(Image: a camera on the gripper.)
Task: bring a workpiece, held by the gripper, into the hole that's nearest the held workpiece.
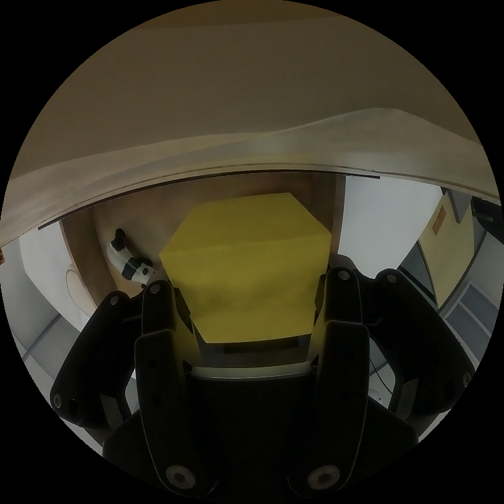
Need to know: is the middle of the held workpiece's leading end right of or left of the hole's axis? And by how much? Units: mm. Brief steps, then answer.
Leading end at x=255, y=301, hole at x=257, y=308
Gap along the axis ≈ 12.0 mm
Pushed straight in, it lands at x=256, y=308
Its miss has a component of 0.6 px left
Scale that way ≈ 1.4 px/mm
Offset = 0.6 / 1.4 = 0.4 mm
So: Left, 0.4 mm

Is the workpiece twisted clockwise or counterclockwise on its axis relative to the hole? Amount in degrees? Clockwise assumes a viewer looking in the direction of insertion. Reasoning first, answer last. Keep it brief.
Across its leading end, its midline runs from x=211, y=304 to x=299, y=295
Matched to the hole, that would run from x=211, y=305 to x=299, y=295
So it's rolled about 0°
So: 0°

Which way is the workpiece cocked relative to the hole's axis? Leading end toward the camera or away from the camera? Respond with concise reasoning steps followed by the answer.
Leading end at x=255, y=301
50 mm back along its center line: x=245, y=232
If it were straight, that would be at x=248, y=250
The difference has a component of 21.6 px away from the camera
At about 1.53 px/mm, that's 21.6 / 1.53 = 14.1 mm
Its tail end leans asin(14.1 / 50) = 16° that way, so its leading end points toward the camera
So: Toward

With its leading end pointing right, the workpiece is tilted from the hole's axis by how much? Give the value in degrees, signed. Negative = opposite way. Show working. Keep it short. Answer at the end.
Leading end at x=255, y=301
50 mm back along its center line: x=245, y=232
If it were straight, that would be at x=248, y=250
The difference has a component of 1.3 px left
At about 2.19 px/mm, that's 1.3 / 2.19 = 0.6 mm
Its tail end leans asin(0.6 / 50) = 1° that way, so its leading end points right
So: 1

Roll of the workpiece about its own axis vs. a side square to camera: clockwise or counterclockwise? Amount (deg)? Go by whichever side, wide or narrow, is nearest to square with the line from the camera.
Clockwise, 3°

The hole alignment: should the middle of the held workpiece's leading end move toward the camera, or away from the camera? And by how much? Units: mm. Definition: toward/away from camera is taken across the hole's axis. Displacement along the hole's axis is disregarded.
Toward, 0.2 mm
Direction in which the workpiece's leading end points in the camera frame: [0.11, 0.84, 0.53]
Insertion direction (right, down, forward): [0.07, 0.66, 0.74]
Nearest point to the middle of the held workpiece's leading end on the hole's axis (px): x=256, y=301
